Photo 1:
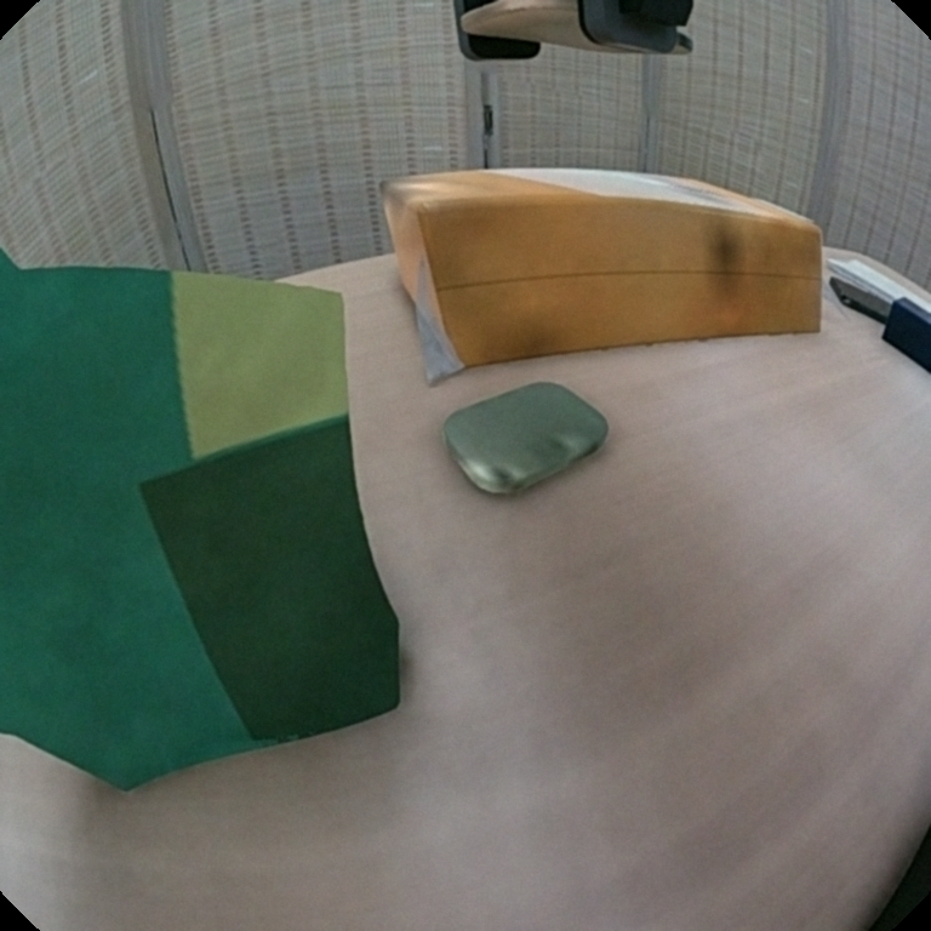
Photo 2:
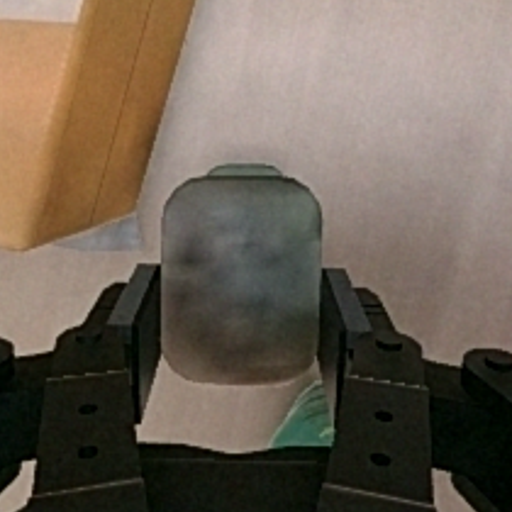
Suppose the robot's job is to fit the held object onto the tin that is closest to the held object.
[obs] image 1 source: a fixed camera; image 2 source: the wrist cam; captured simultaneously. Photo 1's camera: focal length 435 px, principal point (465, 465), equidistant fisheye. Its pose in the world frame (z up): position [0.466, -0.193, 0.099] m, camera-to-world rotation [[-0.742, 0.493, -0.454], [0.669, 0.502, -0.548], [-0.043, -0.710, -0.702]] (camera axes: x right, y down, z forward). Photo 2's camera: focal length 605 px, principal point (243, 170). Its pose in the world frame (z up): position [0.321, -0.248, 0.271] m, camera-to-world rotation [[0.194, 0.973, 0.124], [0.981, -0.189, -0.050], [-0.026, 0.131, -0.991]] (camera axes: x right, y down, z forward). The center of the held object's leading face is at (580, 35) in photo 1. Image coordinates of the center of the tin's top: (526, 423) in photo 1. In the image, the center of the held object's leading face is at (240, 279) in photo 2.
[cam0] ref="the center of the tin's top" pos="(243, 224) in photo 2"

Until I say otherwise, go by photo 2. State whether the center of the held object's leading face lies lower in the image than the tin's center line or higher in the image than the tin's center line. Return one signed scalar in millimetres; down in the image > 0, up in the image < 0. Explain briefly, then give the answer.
Leading end at (240, 279), tin at (243, 224)
Gap along the axis ≈ 118.9 mm
Pushed straight on, it lands at (248, 196)
Its miss has a component of 28.0 px up in the image
Scale that way ≈ 2.21 px/mm
Offset = 28.0 / 2.21 = 12.7 mm
Answer: -12.7
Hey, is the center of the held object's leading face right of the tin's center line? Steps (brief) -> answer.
Leading end at (240, 279), tin at (243, 224)
Gap along the axis ≈ 118.9 mm
Pushed straight on, it lands at (248, 196)
Its miss has a component of 4.9 px right
Scale that way ≈ 2.25 px/mm
Offset = 4.9 / 2.25 = 2.2 mm
Answer: yes
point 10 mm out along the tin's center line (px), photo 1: (528, 399)
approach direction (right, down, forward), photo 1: [0.04, 0.71, 0.70]
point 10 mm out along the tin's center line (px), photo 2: (243, 229)
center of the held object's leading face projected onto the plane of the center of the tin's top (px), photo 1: (559, 414)
